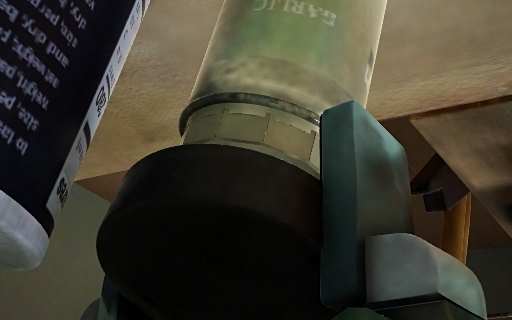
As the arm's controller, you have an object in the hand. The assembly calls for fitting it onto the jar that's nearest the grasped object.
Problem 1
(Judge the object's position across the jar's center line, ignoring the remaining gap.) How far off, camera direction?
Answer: 28.8 mm too close to the camera.
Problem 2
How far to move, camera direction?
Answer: 28.8 mm away from the camera.
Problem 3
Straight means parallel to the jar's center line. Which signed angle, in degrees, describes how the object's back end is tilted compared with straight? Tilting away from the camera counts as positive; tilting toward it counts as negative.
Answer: -16°
